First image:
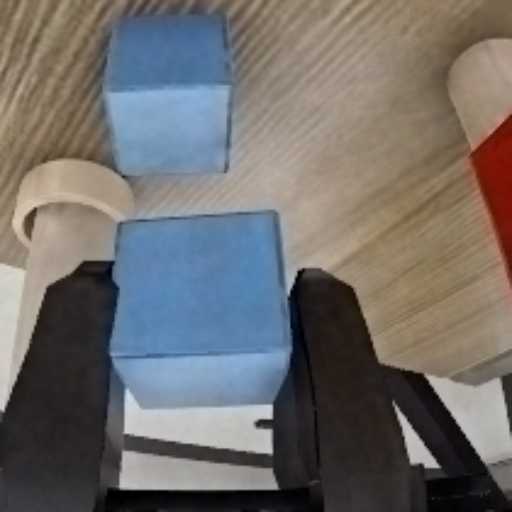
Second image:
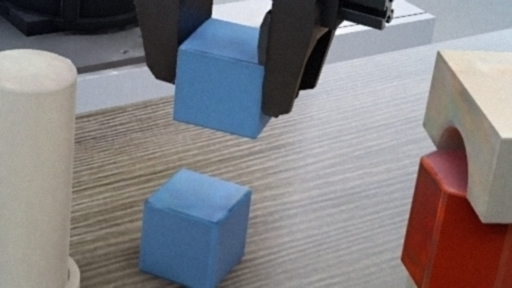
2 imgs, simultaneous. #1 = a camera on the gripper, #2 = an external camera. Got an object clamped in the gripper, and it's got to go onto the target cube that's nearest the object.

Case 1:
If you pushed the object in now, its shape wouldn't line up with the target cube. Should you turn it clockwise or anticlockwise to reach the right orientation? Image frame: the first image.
Turn it clockwise.
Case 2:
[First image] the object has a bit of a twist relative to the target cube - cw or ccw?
ccw
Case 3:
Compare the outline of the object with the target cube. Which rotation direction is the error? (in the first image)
Counterclockwise
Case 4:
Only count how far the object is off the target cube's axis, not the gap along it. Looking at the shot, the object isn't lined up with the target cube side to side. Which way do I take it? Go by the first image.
Left
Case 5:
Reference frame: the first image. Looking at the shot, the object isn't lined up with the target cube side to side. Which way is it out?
Right
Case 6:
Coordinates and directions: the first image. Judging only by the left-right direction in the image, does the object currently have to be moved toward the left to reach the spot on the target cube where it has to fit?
Yes
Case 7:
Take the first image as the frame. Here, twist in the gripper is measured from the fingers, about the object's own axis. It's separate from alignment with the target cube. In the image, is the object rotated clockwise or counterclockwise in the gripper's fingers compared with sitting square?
counterclockwise
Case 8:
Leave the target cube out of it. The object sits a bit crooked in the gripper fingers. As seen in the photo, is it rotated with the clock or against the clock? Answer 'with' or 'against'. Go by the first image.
against
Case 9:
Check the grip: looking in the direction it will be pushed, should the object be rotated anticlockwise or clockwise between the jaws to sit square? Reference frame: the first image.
It should be rotated clockwise between the jaws.
